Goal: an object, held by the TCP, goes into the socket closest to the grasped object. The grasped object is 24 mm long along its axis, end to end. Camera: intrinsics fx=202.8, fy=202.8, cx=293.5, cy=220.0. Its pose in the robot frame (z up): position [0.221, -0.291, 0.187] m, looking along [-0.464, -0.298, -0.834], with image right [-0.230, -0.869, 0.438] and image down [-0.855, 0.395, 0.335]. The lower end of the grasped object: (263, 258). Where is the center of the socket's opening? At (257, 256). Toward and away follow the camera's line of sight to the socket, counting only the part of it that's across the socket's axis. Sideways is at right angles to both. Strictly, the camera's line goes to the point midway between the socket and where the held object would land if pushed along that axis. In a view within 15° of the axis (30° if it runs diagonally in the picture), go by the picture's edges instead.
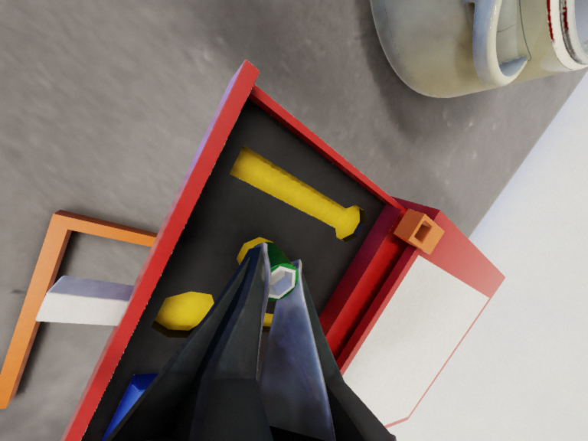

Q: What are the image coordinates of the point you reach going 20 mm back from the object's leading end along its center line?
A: (276, 278)
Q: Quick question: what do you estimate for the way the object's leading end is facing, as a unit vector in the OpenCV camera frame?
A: [-0.45, -0.36, 0.82]
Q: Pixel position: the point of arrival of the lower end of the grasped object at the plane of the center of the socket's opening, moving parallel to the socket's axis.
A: (259, 252)
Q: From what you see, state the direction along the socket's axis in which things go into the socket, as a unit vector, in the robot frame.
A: [0.00, 0.00, -1.00]
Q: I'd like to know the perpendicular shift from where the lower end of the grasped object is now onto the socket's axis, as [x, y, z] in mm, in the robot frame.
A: [-1.9, 2.1, 0.0]
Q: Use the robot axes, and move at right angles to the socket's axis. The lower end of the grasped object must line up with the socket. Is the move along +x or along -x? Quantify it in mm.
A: -x, 1.9 mm
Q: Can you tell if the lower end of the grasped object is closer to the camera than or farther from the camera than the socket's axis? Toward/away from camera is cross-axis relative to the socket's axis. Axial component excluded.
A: closer
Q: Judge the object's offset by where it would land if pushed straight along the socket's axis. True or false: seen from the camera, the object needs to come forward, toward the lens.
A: False
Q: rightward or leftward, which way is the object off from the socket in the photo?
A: rightward
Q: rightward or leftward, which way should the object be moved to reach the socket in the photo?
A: leftward
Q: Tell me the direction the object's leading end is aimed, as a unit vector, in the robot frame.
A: [0.03, 0.01, -1.00]
